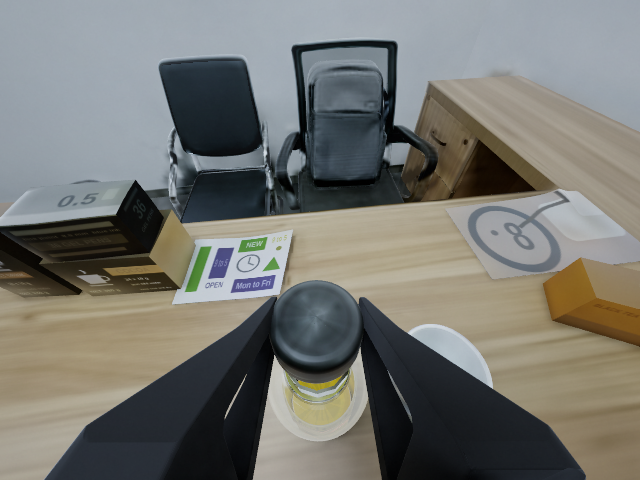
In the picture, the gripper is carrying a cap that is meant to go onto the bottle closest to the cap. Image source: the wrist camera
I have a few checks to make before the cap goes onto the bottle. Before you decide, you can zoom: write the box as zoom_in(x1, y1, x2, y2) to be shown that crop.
zoom_in(230, 280, 400, 450)
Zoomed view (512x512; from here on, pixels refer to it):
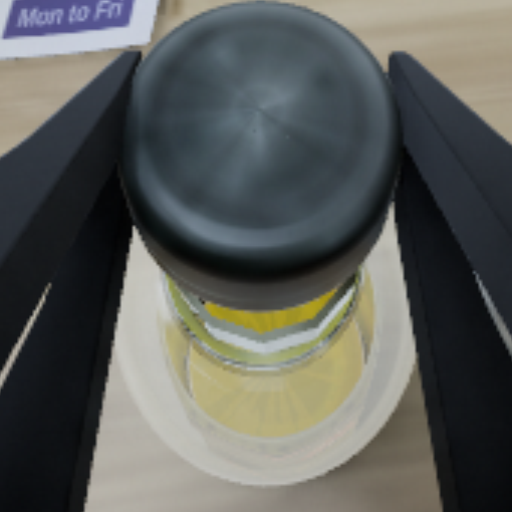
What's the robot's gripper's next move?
Swing the cap's top 5° down in the image, pivoting on its leading end. Shift the cap 4 mm down in the image. Then push it straight on.
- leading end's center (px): (260, 163)
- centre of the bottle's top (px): (264, 222)
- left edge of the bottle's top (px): (163, 223)
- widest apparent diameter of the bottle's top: 219 px
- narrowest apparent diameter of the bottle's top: 200 px
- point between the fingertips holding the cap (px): (265, 80)
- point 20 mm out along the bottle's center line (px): (261, 188)
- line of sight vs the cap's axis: 23°
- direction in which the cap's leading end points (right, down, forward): [0.00, 0.71, 0.71]
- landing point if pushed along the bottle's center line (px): (263, 199)
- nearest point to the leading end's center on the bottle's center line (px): (261, 188)
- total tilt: 5°
